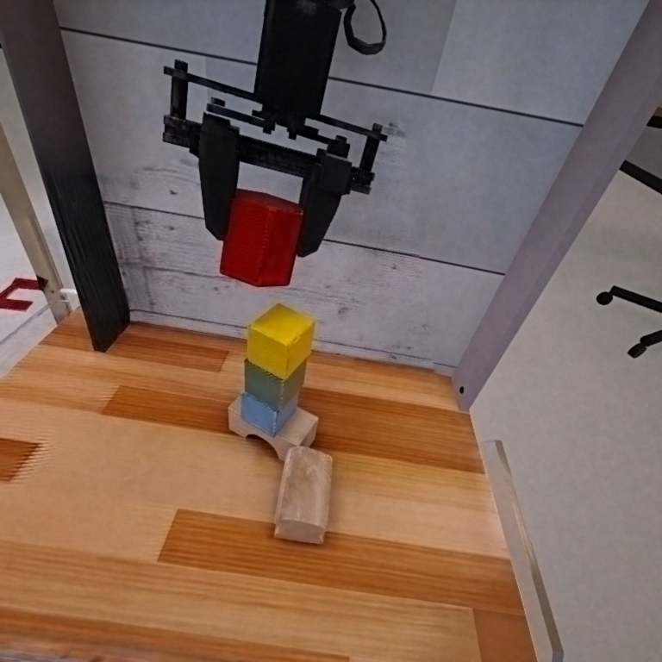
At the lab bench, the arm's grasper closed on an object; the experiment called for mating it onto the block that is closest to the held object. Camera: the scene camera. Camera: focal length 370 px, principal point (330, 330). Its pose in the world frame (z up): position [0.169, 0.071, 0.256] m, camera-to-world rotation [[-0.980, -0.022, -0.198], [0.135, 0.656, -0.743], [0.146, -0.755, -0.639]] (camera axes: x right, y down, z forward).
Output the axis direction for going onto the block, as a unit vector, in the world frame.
[0.00, 0.00, -1.00]
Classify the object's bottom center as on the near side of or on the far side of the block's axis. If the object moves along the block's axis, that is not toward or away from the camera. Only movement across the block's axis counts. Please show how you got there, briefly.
Bottom at (254, 273), block at (282, 322)
Gap along the axis ≈ 23.8 mm
Pushed straight on, it lands at (254, 307)
Its miss has a component of 13.3 px to the far side
Scale that way ≈ 1.05 px/mm
Offset = 13.3 / 1.05 = 12.7 mm
Answer: far side
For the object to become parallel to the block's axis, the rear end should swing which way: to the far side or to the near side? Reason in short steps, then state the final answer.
Bottom at (254, 273)
30 mm back along its center line: (264, 220)
If it were straight, that would be at (255, 223)
The difference has a component of 5.6 px to the far side
At about 0.84 px/mm, that's 5.6 / 0.84 = 6.7 mm
Its rear end leans asin(6.7 / 30) = 13° that way, so its bottom points to the near side
Answer: near side
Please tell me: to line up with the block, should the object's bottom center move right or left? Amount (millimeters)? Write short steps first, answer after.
Bottom at (254, 273), block at (282, 322)
Gap along the axis ≈ 23.8 mm
Pushed straight on, it lands at (254, 307)
Its miss has a component of 29.4 px left
Scale that way ≈ 1.71 px/mm
Offset = 29.4 / 1.71 = 17.2 mm
Answer: right, 17.2 mm
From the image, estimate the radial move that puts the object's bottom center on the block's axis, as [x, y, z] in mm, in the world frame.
[-16.7, 13.3, 0.0]
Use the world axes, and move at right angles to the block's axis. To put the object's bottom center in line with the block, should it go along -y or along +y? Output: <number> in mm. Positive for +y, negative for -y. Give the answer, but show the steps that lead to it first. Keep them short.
Move right ≈ 17.2 mm, along [-1.00, 0.04, 0.00]
Move to the far side ≈ -12.7 mm, along [-0.04, -1.00, 0.00]
y: 17.2 × 0.04 + -12.7 × -1.0 = 13.4 mm
Answer: 13.4
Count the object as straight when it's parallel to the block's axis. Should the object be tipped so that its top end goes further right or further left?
left
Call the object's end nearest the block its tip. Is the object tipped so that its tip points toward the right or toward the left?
Its tip points toward the left.
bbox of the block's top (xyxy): [247, 301, 316, 345]
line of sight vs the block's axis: 51°
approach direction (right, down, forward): [-0.15, 0.75, 0.64]
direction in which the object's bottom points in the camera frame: [-0.26, 0.87, 0.42]
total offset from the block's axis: 21.4 mm
